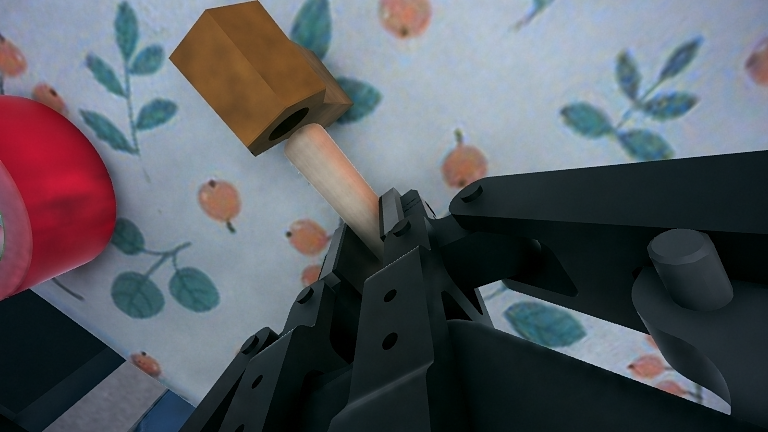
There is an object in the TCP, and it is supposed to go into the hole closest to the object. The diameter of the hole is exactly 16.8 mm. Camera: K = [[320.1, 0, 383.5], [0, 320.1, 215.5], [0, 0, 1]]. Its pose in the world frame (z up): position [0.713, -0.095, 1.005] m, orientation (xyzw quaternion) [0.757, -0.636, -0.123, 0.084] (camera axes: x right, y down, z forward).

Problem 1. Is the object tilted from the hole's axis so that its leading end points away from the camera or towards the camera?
towards
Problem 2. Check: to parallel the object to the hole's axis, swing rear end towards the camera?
yes
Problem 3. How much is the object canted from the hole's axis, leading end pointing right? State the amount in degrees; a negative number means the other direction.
-0.8
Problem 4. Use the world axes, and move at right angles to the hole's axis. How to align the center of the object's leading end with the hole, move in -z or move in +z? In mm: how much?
1.6 mm +z
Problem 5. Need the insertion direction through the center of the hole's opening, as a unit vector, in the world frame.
[0.67, 0.74, 0.00]
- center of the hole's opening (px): (289, 124)
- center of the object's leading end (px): (295, 131)
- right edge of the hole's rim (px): (309, 108)
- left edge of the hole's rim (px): (269, 140)
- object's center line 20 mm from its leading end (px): (334, 177)
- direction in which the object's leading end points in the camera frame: [-0.61, -0.73, -0.30]
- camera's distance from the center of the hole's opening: 11.4 cm
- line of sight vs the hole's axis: 77.7 degrees
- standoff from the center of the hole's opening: 2.8 mm
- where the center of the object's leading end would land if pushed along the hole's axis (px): (289, 125)
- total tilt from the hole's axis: 7.5 degrees
